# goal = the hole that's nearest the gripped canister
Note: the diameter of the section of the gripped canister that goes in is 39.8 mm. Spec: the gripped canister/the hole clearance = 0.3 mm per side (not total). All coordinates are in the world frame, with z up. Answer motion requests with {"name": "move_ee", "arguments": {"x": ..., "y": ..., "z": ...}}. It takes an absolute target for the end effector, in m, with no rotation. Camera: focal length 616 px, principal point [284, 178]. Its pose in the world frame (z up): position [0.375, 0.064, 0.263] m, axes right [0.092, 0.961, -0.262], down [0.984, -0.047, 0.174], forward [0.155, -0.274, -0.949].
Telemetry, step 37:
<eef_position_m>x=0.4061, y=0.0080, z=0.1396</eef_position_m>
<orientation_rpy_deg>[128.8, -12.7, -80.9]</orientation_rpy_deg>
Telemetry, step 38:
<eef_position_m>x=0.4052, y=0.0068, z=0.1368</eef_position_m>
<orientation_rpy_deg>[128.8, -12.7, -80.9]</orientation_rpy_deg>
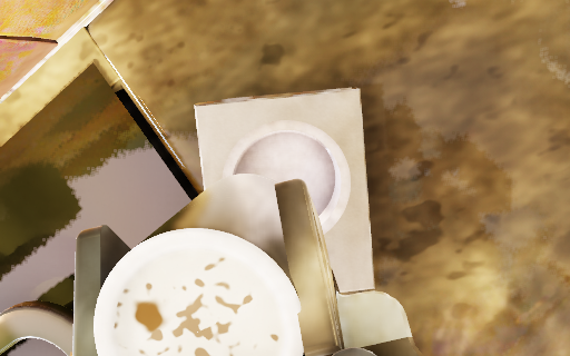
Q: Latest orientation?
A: [128.8, -12.7, -80.9]

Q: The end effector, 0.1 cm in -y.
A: {"name": "move_ee", "arguments": {"x": 0.4052, "y": 0.0058, "z": 0.1368}}

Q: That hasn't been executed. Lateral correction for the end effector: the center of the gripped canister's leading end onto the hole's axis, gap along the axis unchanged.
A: {"name": "move_ee", "arguments": {"x": 0.3945, "y": 0.0218, "z": 0.1313}}

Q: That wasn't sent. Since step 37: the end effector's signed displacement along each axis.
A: x=-0.0009, y=-0.0012, z=-0.0028
